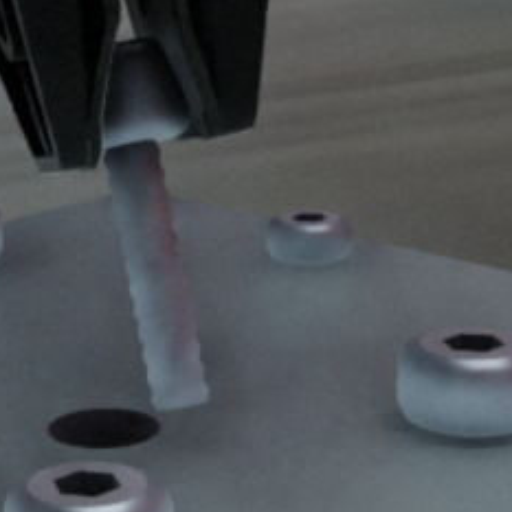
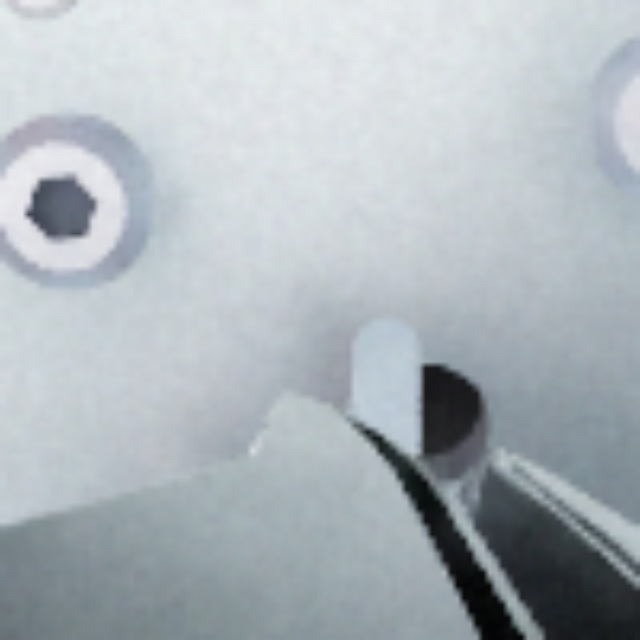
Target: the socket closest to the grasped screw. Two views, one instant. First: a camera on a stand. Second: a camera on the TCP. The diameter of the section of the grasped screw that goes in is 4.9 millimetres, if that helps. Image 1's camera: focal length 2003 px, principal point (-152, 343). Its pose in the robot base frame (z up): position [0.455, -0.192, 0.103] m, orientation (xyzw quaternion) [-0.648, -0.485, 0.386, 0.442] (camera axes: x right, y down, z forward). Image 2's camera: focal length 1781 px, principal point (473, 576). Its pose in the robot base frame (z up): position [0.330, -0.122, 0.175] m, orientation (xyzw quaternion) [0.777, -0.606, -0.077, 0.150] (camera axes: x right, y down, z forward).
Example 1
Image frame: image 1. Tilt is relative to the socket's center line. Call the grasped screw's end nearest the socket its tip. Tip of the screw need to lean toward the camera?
No
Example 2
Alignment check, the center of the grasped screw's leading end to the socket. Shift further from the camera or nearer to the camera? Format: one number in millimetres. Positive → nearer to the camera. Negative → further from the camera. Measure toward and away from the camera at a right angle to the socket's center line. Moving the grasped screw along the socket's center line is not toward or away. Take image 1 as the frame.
-4.2
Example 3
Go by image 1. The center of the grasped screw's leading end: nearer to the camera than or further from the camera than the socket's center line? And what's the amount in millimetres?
4.2 mm nearer
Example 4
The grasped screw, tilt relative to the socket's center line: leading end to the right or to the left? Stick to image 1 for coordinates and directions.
right
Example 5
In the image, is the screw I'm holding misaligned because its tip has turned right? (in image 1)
Yes
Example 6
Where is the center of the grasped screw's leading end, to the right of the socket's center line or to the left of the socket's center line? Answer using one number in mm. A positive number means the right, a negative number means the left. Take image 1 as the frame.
6.8
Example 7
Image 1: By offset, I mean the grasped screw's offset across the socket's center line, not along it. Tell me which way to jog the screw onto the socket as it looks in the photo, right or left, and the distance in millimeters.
Left, 6.8 millimeters
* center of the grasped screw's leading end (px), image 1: (182, 406)
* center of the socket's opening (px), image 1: (103, 428)
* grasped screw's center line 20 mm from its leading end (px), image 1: (136, 178)
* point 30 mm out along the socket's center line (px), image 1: (92, 96)
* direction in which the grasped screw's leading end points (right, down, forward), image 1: [0.19, 0.98, -0.01]
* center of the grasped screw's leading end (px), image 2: (387, 342)
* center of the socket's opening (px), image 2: (427, 426)
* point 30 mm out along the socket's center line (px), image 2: (445, 545)
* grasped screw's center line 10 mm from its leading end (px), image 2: (384, 416)
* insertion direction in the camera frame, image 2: [-0.06, -0.33, 0.94]
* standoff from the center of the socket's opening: 3.5 mm
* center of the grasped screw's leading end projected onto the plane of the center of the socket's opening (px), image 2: (386, 333)
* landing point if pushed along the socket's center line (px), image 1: (182, 443)
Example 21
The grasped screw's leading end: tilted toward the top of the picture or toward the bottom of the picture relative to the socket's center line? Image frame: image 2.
up
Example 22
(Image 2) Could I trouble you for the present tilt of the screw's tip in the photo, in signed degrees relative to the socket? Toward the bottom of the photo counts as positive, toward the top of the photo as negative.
-19.6°
